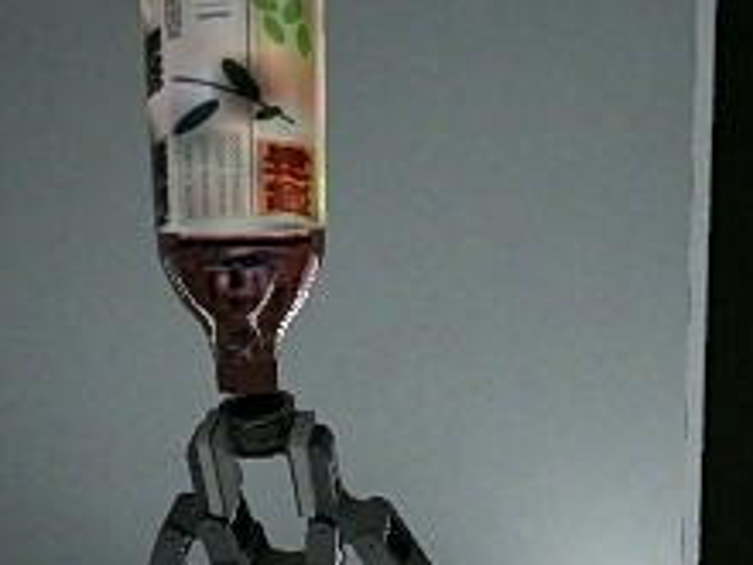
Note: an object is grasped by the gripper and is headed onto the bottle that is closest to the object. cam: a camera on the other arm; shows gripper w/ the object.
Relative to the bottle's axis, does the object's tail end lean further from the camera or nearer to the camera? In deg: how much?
12° further

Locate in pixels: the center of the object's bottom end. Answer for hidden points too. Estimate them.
(256, 404)

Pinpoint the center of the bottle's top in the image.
(247, 388)

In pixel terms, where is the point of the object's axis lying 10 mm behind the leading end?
(259, 428)

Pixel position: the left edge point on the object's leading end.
(217, 409)

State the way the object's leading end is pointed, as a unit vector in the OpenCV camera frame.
[-0.07, -0.92, -0.38]

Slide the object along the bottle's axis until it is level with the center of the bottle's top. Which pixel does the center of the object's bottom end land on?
(255, 387)

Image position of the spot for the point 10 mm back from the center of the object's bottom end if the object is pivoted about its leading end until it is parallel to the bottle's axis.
(257, 430)
